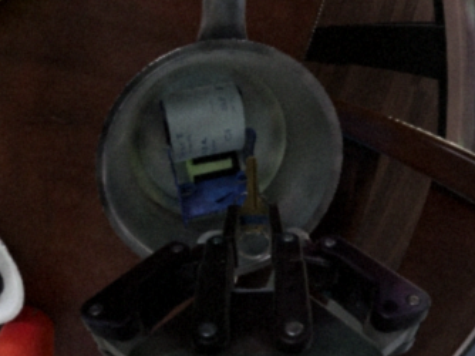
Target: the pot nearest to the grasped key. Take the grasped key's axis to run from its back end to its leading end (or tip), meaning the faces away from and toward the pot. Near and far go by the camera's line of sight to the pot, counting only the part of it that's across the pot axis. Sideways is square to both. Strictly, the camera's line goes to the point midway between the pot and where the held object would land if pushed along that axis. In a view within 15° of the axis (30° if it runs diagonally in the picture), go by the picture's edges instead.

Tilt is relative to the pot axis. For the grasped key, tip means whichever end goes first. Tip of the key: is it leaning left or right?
Right.

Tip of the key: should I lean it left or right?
Left.

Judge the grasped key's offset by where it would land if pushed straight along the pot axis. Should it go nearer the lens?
Yes

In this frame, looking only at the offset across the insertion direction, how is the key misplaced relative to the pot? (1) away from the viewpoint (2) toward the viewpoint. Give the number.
1

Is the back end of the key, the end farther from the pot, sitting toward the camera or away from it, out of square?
Toward the camera
